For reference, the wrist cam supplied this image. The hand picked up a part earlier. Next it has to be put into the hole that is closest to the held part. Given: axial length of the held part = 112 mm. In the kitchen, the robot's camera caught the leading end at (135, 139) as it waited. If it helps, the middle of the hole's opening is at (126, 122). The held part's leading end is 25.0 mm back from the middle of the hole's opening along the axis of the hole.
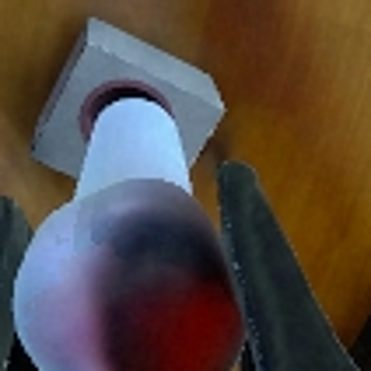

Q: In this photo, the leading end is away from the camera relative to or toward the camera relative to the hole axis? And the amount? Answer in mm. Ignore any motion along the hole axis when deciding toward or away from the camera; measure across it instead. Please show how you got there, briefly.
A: Leading end at (135, 139), hole at (126, 122)
Gap along the axis ≈ 25.0 mm
Pushed straight in, it lands at (132, 107)
Its miss has a component of 14.5 px toward the camera
Scale that way ≈ 2.91 px/mm
Offset = 14.5 / 2.91 = 5.0 mm
=> toward, 5.0 mm

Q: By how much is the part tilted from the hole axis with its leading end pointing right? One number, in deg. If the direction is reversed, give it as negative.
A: 1

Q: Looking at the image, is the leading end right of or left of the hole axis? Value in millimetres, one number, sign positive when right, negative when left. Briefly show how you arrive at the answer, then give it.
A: Leading end at (135, 139), hole at (126, 122)
Gap along the axis ≈ 25.0 mm
Pushed straight in, it lands at (132, 107)
Its miss has a component of 7.6 px right
Scale that way ≈ 3.13 px/mm
Offset = 7.6 / 3.13 = 2.4 mm
=> 2.4

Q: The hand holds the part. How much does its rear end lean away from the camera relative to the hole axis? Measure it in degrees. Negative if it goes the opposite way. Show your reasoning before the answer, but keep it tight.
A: If it were straight, the part would be seen about 24° from end-on
It's seen about 14° from end-on
Its rear end leans 24 - 14 = 10° toward the camera, so its leading end points away from the camera
=> -10

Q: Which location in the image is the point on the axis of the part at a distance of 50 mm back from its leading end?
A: (137, 195)

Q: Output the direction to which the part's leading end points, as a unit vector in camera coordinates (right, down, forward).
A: [0.08, -0.29, 0.96]

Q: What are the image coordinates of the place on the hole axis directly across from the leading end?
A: (128, 155)
